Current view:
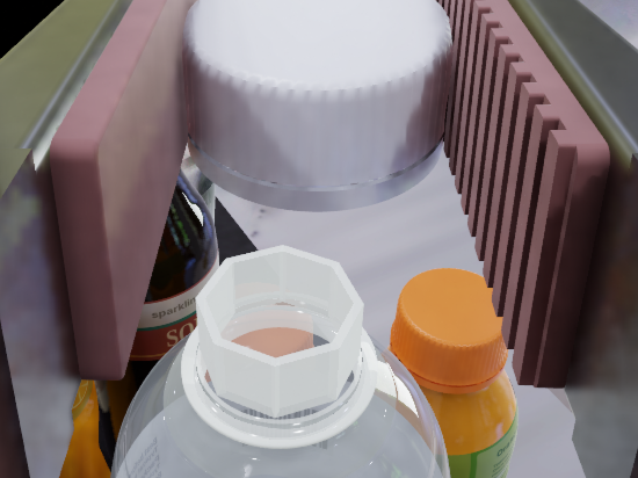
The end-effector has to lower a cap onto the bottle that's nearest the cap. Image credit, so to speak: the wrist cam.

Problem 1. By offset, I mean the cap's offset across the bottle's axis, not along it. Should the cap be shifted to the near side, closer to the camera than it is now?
No
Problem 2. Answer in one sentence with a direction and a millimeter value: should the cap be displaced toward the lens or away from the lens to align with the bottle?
It should be displaced 7 mm away from the lens.
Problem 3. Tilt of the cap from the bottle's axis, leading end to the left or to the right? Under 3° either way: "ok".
ok
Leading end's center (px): (314, 132)
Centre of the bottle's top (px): (279, 301)
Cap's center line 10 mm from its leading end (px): (315, 57)
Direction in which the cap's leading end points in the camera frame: [0.01, 0.80, 0.60]
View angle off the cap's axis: 56°
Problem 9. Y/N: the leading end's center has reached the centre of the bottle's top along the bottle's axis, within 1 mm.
No
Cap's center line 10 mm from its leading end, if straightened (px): (316, 58)
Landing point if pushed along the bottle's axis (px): (308, 334)
